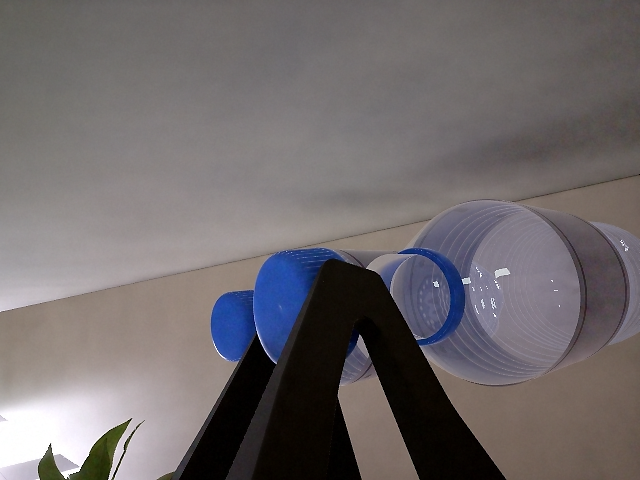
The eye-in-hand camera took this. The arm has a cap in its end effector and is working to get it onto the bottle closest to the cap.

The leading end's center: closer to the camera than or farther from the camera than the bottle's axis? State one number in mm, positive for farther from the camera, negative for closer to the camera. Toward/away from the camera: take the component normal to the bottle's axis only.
2

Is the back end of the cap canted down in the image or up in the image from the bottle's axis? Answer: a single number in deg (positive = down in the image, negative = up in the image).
2.0

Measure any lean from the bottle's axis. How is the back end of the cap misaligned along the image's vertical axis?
Tilted down

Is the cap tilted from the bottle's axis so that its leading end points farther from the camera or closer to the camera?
Closer

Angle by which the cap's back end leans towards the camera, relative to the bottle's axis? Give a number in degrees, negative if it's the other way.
-7.7

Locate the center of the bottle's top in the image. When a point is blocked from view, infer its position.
(391, 298)

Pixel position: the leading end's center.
(324, 305)

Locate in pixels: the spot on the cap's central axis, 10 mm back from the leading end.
(290, 309)

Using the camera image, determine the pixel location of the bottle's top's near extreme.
(429, 295)

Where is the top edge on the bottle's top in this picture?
(386, 253)

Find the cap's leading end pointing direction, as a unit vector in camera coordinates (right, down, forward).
[0.81, -0.02, 0.58]

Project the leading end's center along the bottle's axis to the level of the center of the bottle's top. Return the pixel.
(386, 300)

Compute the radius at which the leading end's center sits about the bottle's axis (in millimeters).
2 mm
